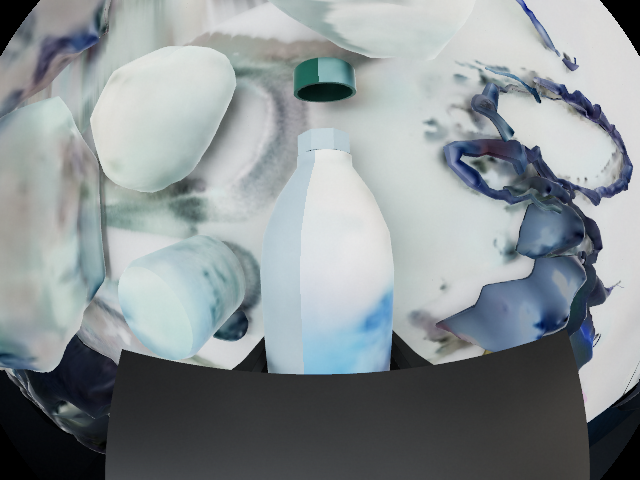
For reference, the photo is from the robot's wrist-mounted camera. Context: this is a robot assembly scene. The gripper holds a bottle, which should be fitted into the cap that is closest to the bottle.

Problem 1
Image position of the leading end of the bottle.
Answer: (323,138)
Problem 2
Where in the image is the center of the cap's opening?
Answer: (325,93)
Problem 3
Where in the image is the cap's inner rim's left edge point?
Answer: (297,94)
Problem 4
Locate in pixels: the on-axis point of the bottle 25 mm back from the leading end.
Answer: (325,182)
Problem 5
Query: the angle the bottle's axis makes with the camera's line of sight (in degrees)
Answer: 68
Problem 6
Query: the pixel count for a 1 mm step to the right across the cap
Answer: 1.8
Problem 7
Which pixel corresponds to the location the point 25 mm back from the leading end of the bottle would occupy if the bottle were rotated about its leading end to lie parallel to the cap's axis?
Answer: (325,183)
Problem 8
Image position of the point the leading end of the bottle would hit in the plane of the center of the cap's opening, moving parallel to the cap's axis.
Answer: (321,95)
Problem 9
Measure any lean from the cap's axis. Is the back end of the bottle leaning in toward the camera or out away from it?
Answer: toward
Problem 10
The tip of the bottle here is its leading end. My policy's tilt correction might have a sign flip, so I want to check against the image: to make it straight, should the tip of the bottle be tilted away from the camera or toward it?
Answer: The tip should be tilted toward the camera.
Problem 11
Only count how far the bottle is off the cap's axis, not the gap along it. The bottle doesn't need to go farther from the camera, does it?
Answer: No, it doesn't.
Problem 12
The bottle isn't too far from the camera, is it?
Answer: Yes, it is.
